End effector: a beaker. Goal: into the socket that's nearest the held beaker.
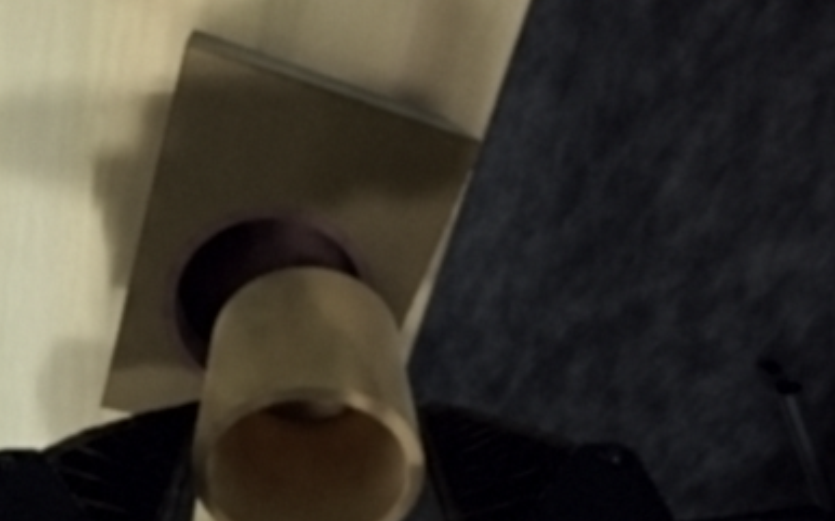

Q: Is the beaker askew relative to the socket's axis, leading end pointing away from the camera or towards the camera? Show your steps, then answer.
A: Leading end at [305, 348]
50 mm back along its center line: [307, 459]
If it were straight, that would be at [324, 441]
The difference has a component of 17.0 px away from the camera
At about 3.2 px/mm, that's 17.0 / 3.2 = 5.3 mm
Its tail end leans asin(5.3 / 50) = 6° that way, so its leading end points towards the camera
Answer: towards
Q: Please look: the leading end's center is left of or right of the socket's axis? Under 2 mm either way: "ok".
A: right
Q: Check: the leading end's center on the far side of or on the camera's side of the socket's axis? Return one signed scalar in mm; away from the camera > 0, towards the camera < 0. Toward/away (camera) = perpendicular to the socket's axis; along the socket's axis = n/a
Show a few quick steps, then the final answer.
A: Leading end at [305, 348], socket at [270, 310]
Gap along the axis ≈ 4.9 mm
Pushed straight in, it lands at [304, 341]
Its miss has a component of 35.8 px away from the camera
Scale that way ≈ 2.86 px/mm
Offset = 35.8 / 2.86 = 12.5 mm
Answer: 12.5
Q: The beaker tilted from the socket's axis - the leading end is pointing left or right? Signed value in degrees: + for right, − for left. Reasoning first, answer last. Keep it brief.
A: Leading end at [305, 348]
50 mm back along its center line: [307, 459]
If it were straight, that would be at [324, 441]
The difference has a component of 19.4 px left
At about 3.95 px/mm, that's 19.4 / 3.95 = 4.9 mm
Its tail end leans asin(4.9 / 50) = 6° that way, so its leading end points right
Answer: 6
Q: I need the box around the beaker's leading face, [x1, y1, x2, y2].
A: [212, 266, 398, 419]
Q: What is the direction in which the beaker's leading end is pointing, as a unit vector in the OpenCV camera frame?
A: [0.00, -0.59, 0.81]
